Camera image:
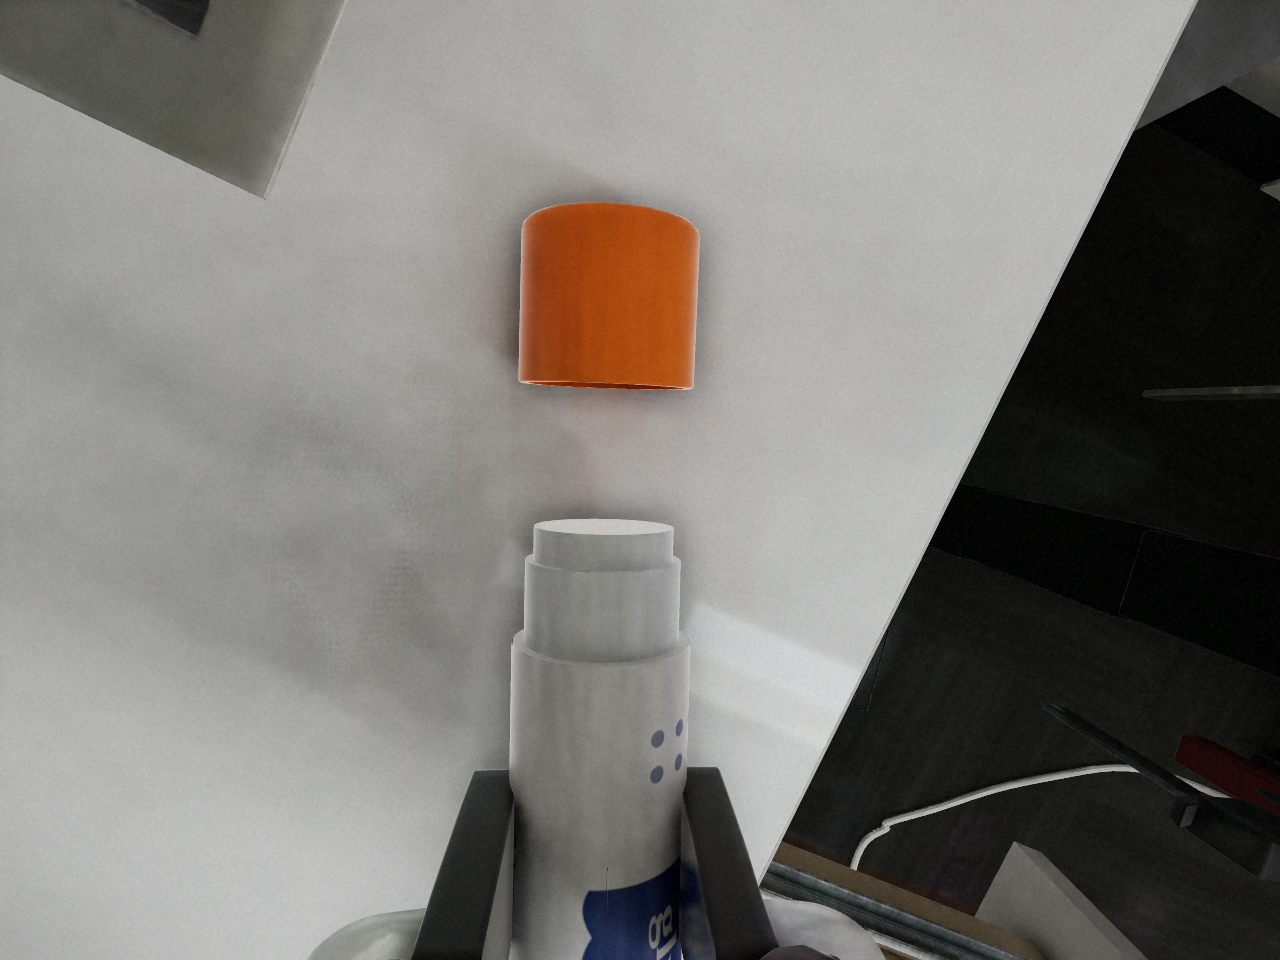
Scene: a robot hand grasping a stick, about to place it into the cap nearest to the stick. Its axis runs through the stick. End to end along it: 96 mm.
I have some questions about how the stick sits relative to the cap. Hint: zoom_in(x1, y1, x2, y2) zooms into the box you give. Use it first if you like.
zoom_in(170, 190, 940, 960)
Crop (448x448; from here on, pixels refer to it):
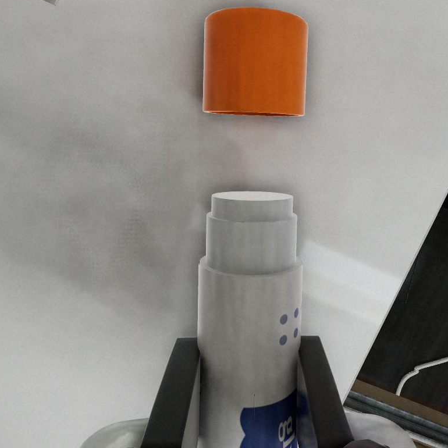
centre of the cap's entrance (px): (253, 114)
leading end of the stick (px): (252, 195)
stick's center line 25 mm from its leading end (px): (250, 289)
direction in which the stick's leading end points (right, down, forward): [0.02, -1.00, -0.04]

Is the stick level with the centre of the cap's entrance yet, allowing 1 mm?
no
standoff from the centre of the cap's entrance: 21.3 mm
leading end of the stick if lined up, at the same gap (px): (251, 191)
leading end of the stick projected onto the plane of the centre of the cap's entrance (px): (255, 113)
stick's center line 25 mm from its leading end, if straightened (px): (249, 287)

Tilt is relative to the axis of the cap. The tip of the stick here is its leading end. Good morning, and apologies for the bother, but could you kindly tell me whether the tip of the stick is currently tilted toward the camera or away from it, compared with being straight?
Away

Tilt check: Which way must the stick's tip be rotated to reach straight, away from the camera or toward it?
The tip must be rotated 4° toward the camera.

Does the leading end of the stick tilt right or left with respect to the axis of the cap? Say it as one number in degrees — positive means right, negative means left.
-1
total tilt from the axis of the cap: 4 degrees
